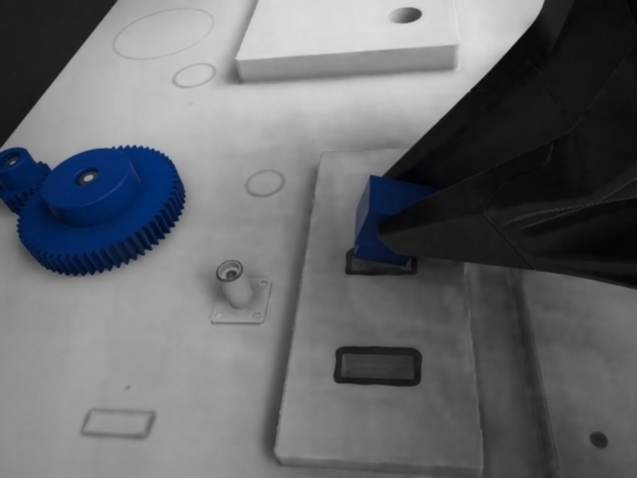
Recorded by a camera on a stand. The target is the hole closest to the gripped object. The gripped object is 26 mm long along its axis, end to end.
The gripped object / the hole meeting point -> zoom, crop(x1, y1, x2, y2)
crop(330, 170, 470, 310)
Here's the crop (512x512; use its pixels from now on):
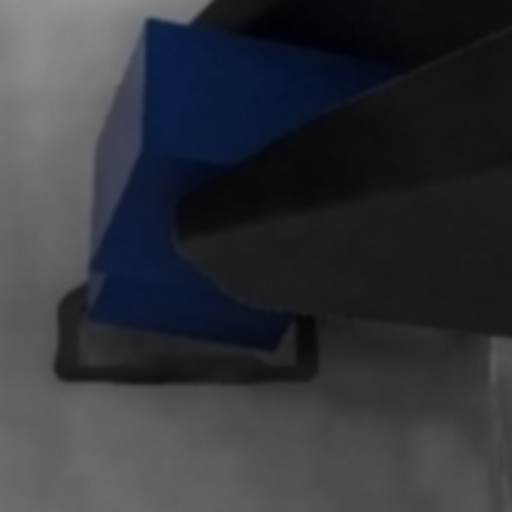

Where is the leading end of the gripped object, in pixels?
(181, 295)

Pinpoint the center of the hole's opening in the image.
(186, 319)

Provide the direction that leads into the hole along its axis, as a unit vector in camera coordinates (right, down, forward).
[0.13, 0.66, 0.74]

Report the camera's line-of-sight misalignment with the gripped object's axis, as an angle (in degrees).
36°

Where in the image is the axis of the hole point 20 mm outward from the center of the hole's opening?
(175, 157)

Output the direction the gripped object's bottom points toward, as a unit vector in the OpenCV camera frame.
[-0.18, 0.54, 0.82]

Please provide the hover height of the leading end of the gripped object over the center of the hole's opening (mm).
3.2 mm

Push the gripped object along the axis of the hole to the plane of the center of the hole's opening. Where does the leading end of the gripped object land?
(183, 319)

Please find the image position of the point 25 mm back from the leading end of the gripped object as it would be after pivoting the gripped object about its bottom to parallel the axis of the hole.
(166, 81)

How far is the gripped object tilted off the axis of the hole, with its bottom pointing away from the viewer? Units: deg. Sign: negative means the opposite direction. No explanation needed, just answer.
8

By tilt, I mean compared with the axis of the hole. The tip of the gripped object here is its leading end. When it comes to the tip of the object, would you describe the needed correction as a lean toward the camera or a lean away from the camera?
Toward

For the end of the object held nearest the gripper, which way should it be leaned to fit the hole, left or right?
left

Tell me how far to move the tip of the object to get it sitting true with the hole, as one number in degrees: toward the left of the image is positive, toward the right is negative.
-18°
